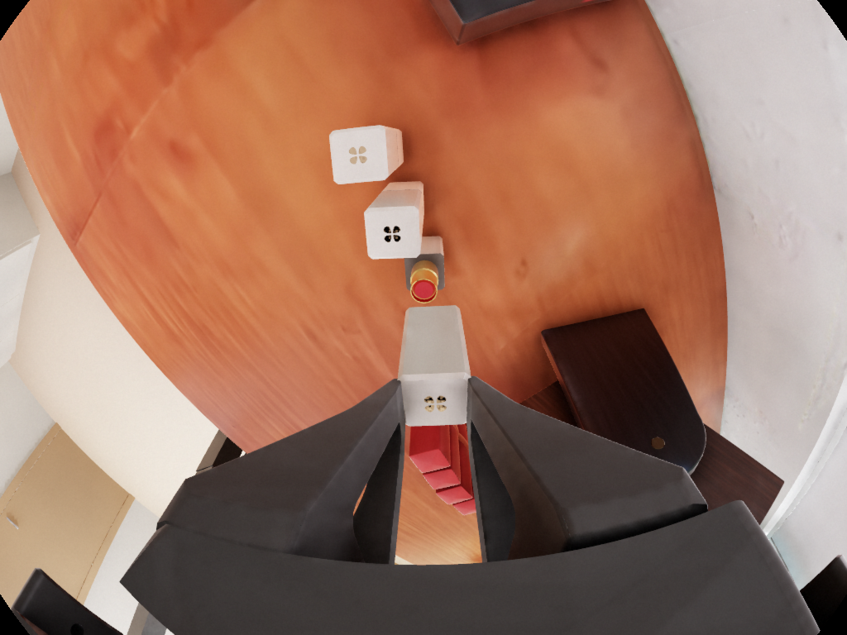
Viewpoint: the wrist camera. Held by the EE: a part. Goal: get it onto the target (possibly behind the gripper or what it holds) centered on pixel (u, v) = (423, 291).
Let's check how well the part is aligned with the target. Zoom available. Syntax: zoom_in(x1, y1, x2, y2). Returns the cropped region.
zoom_in(350, 250, 520, 420)
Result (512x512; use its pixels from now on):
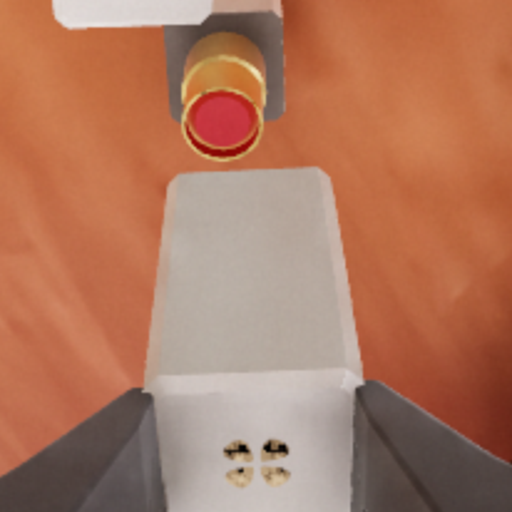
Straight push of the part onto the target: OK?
No. Shift the part 4.7 mm to the left and 1.9 mm toward the viewer. Then push it straight on.
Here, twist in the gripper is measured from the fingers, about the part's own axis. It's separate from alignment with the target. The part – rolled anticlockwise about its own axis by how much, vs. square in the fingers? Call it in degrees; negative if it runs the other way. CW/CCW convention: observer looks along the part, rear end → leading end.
0
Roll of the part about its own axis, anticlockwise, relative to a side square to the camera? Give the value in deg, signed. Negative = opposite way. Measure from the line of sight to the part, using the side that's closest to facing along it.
1
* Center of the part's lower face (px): (252, 240)
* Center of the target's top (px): (222, 124)
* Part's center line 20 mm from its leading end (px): (254, 326)
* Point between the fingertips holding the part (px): (256, 438)
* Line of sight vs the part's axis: 31 degrees
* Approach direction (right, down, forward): [0.02, -0.49, 0.87]
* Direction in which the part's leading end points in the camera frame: [0.01, -0.48, 0.88]
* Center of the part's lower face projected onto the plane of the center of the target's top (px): (251, 136)
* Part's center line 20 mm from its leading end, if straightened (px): (252, 329)
